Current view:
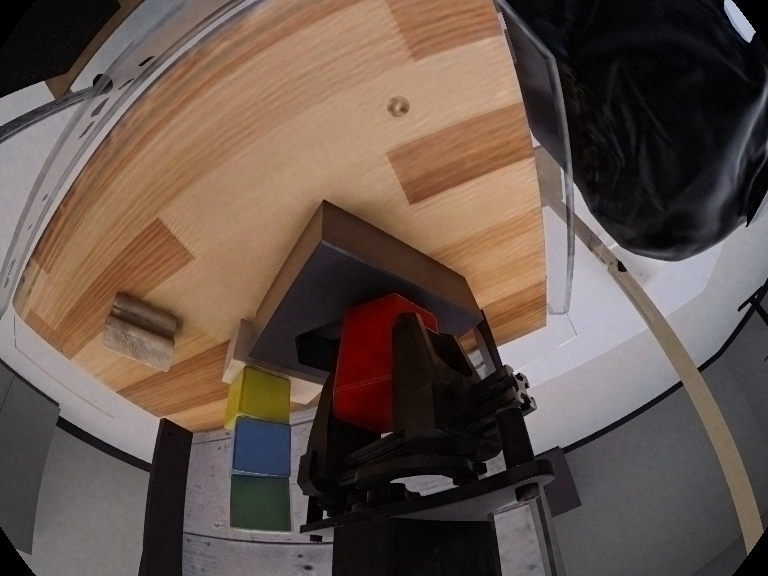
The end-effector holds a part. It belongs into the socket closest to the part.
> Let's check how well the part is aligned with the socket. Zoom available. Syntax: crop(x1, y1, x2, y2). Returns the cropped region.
crop(210, 120, 580, 490)
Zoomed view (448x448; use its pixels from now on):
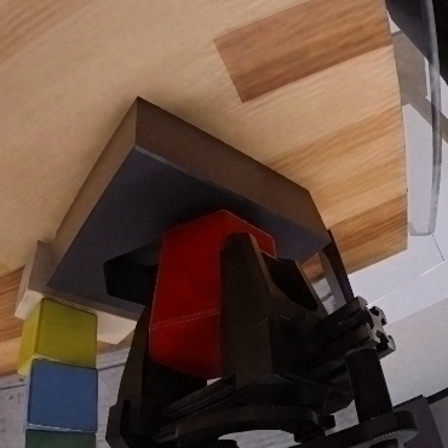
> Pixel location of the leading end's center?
(215, 254)
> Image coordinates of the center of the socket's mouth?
(152, 278)
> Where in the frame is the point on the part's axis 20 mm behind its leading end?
(216, 298)
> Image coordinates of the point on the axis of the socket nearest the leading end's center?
(153, 292)
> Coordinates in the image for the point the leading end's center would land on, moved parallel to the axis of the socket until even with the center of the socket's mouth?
(213, 240)
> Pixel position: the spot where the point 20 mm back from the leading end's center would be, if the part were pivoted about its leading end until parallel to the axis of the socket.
(224, 301)
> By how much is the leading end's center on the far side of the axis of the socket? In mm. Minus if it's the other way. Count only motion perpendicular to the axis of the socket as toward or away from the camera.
-20.2
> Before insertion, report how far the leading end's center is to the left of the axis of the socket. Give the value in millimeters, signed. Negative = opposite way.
-25.2
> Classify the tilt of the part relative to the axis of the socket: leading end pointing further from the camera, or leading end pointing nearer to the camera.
Further
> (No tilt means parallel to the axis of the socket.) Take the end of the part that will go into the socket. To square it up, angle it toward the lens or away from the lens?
Toward the lens
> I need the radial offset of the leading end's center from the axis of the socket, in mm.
32.4
